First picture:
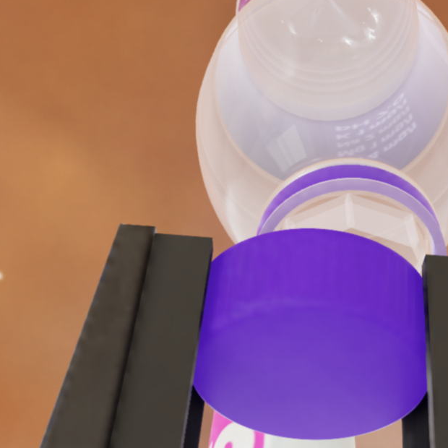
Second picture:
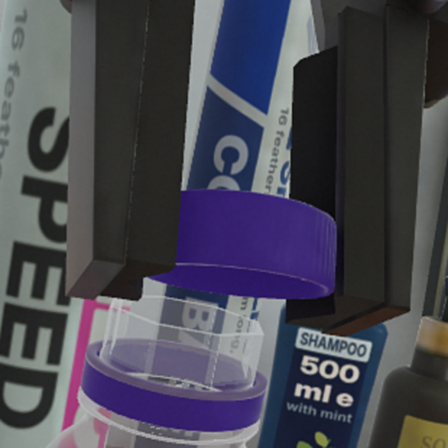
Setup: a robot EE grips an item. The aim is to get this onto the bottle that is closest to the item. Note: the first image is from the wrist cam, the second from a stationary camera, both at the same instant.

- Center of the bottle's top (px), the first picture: [352, 299]
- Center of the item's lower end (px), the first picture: [312, 307]
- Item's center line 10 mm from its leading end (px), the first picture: [309, 369]
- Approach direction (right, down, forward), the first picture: [-0.01, -0.42, 0.91]
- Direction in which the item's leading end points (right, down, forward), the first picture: [0.03, -0.67, 0.74]
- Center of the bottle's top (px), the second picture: [187, 314]
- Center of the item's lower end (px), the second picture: [235, 283]
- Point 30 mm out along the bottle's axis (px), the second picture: [221, 136]
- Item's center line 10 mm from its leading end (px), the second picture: [241, 224]
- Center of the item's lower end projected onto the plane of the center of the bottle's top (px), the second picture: [227, 322]
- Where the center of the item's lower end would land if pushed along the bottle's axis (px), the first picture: [312, 280]

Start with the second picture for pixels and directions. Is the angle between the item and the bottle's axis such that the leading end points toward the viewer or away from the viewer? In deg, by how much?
Toward, 17°

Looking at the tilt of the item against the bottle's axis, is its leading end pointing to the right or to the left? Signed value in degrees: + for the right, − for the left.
5

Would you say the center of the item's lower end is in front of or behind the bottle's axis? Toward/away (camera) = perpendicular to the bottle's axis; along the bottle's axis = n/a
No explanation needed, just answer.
In front

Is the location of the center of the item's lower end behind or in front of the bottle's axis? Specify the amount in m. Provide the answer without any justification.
In front, 0.0006 m
